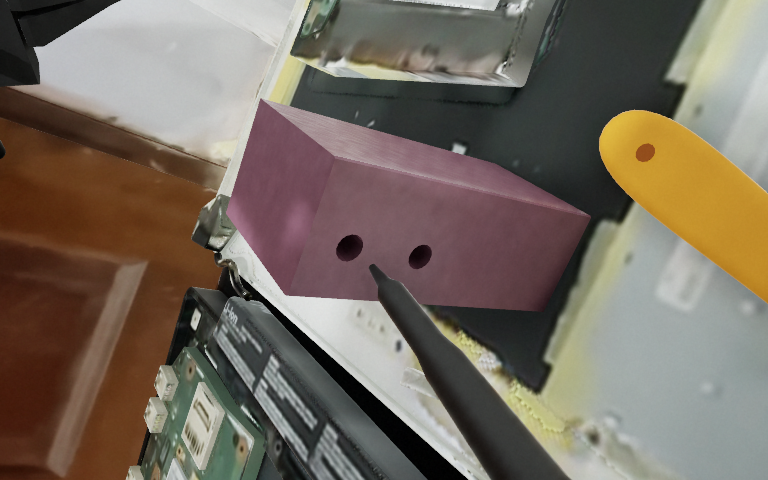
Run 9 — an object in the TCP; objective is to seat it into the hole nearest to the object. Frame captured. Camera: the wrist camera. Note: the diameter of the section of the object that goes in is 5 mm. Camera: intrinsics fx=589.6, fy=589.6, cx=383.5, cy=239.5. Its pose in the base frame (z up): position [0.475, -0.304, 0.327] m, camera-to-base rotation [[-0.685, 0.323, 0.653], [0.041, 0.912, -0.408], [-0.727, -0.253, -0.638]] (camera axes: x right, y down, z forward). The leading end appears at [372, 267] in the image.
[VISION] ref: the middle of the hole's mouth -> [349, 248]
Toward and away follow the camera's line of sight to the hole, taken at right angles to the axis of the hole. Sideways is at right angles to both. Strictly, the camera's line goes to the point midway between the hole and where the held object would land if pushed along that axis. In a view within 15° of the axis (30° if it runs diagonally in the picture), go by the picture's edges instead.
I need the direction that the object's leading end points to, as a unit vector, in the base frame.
[0.58, -0.81, 0.02]
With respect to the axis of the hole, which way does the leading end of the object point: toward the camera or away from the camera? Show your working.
If it were straight, the object would be seen about 43° from end-on
It's seen about 47° from end-on
Its rear end leans 47 - 43 = 4° away from the camera, so its leading end points toward the camera
Final answer: toward
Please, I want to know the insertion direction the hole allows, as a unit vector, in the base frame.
[0.68, -0.73, 0.00]
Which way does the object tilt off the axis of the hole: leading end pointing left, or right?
right
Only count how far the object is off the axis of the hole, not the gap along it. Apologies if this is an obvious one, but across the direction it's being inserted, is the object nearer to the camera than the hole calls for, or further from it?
nearer
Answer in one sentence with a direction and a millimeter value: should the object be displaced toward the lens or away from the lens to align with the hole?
It should be displaced 2.6 mm away from the lens.
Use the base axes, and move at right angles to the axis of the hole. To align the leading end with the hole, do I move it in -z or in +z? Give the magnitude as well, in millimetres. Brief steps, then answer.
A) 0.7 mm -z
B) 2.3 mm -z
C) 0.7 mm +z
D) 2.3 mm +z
Move right ≈ -0.4 mm, along [-0.68, -0.64, -0.37]
Move away from the camera ≈ 2.6 mm, along [0.27, 0.25, -0.93]
z: -0.4 × -0.37 + 2.6 × -0.93 = -2.3 mm
Final answer: B
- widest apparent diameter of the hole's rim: 30 px
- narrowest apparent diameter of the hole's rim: 23 px
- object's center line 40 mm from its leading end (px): [511, 455]
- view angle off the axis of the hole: 40°
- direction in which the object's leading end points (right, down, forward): [-0.45, -0.56, 0.70]
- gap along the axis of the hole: 10.9 mm
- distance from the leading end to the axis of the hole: 2.7 mm
